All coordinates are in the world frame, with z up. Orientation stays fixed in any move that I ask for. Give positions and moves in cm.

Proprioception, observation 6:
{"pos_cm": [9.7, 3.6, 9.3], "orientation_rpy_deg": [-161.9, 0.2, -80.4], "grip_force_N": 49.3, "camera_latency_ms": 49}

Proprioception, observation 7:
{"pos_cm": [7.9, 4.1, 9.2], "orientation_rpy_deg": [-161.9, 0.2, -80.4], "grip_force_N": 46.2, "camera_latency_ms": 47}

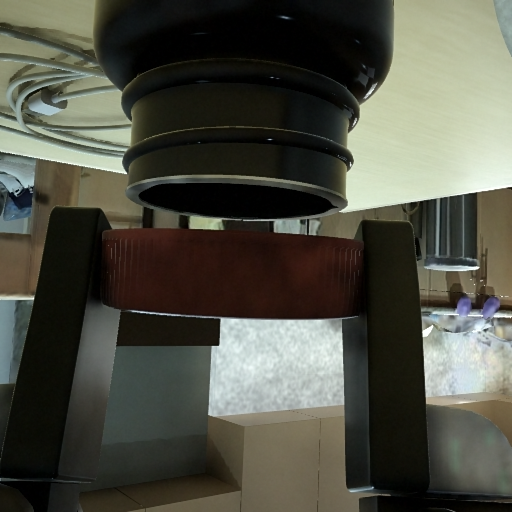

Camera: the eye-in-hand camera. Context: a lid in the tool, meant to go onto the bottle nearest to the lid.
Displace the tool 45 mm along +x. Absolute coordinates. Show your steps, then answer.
Now at [7.9, 4.1, 9.2]
Move by [4.5, 0.0, 0.0]
x: 7.9 + 4.5 = 12.4
y: 4.1 + 0.0 = 4.1
z: 9.2 + 0.0 = 9.2
So: [12.4, 4.1, 9.2]
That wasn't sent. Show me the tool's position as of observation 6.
[9.7, 3.6, 9.3]
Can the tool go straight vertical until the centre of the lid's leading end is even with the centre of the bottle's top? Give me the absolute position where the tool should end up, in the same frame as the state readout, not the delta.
[7.9, 4.1, 8.6]
